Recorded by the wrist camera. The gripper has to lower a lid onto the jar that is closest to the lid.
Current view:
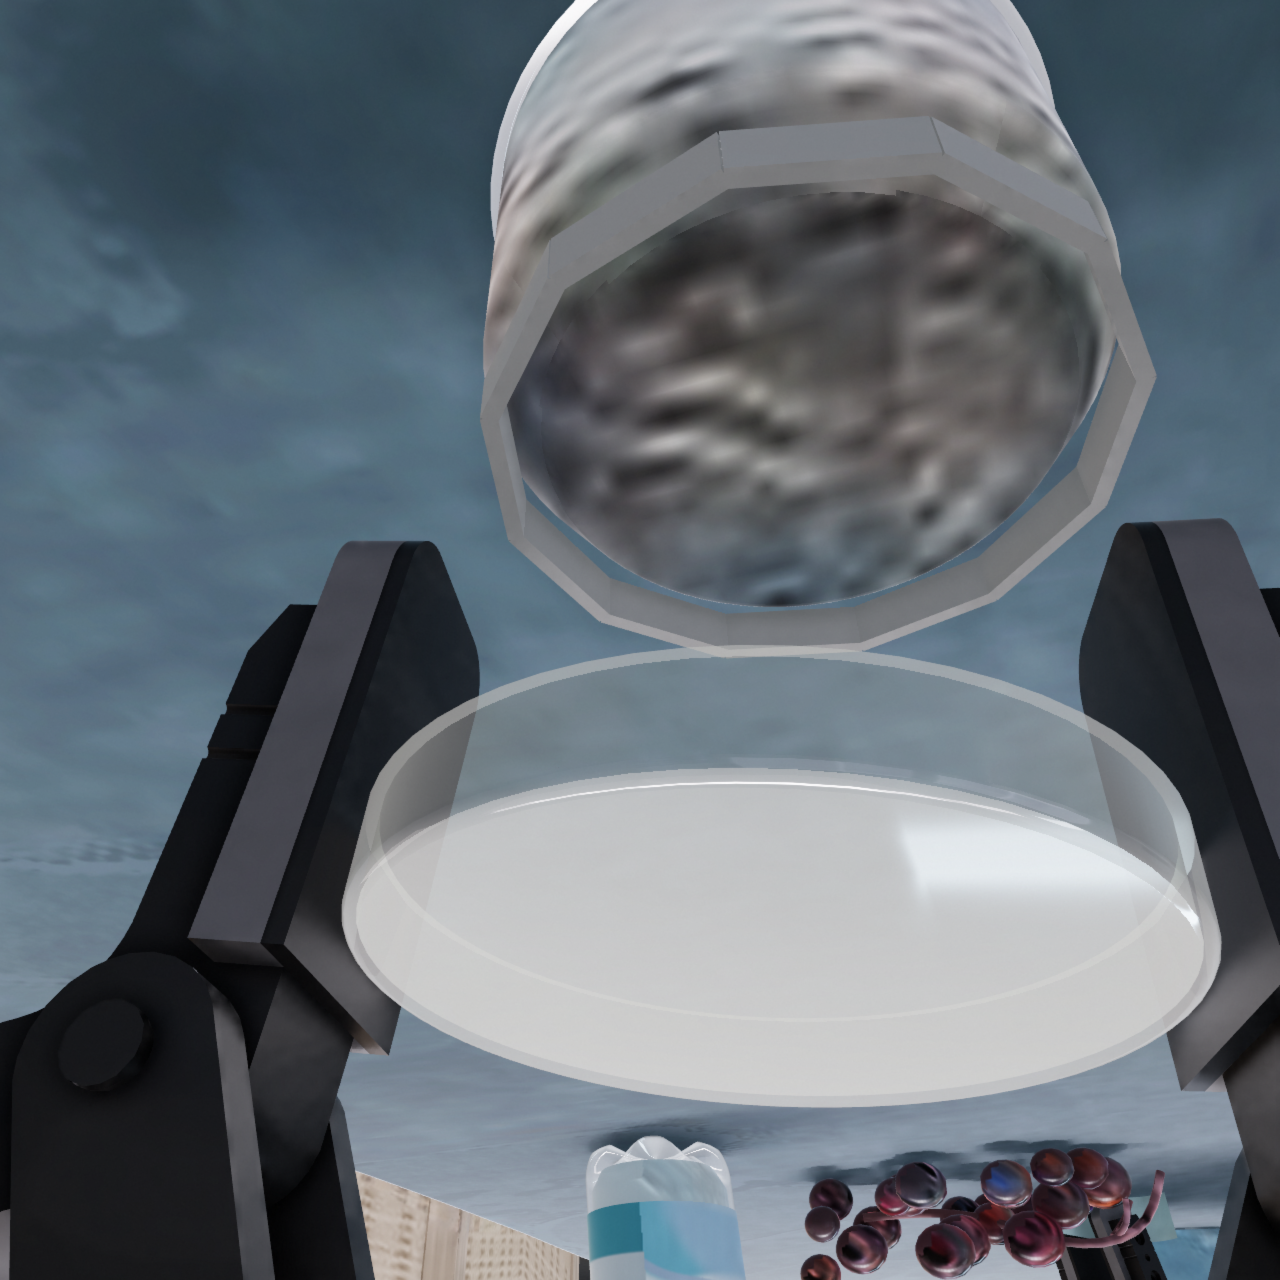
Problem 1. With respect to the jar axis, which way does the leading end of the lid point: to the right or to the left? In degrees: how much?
Right, 5 degrees
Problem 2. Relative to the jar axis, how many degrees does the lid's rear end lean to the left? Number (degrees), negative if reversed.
+5
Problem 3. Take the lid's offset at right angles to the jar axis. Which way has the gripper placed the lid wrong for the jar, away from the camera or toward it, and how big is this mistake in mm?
Away from the camera, 14 mm.
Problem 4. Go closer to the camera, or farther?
Closer.
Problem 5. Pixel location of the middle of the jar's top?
(808, 464)
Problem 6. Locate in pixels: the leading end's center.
(761, 886)
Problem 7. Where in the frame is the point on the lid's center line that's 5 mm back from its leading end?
(760, 951)
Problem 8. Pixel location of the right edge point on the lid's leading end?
(1185, 883)
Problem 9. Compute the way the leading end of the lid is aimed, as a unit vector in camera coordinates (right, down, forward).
[0.08, -0.79, 0.61]
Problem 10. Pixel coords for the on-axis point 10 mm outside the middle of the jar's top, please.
(824, 556)
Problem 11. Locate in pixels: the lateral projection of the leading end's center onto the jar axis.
(861, 782)
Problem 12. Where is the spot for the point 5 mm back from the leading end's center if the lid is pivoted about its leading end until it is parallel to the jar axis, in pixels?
(767, 951)
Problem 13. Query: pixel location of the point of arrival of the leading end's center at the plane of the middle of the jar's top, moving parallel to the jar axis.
(733, 586)
